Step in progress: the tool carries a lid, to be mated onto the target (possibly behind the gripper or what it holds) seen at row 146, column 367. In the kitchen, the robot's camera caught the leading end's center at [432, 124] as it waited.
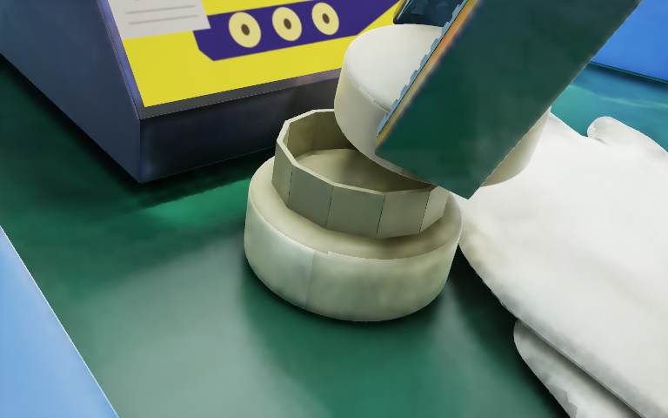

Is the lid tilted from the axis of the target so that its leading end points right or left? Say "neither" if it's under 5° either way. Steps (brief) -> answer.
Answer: Leading end at [432, 124]
10 mm back along its center line: [443, 91]
If it were straight, that would be at [441, 89]
The difference has a component of 1.9 px right
At about 4.02 px/mm, that's 1.9 / 4.02 = 0.5 mm
Its top leans asin(0.5 / 10) = 3° that way, so its leading end points left
=> neither
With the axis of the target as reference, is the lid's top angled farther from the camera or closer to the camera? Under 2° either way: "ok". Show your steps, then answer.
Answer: If it were straight, the lid would be seen about 66° from end-on
It's seen about 58° from end-on
Its top leans 66 - 58 = 8° closer to the camera, so its leading end points farther from the camera
=> closer
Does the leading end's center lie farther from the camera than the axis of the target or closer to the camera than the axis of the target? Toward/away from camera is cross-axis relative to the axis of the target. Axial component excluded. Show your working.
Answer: Leading end at [432, 124], target at [367, 146]
Gap along the axis ≈ 6.1 mm
Pushed straight on, it lands at [427, 145]
Its miss has a component of 13.7 px farther from the camera
Scale that way ≈ 1.71 px/mm
Offset = 13.7 / 1.71 = 8.0 mm
=> farther
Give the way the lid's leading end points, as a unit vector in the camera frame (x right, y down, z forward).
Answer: [-0.17, 0.74, 0.65]
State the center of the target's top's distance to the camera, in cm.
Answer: 17.7 cm
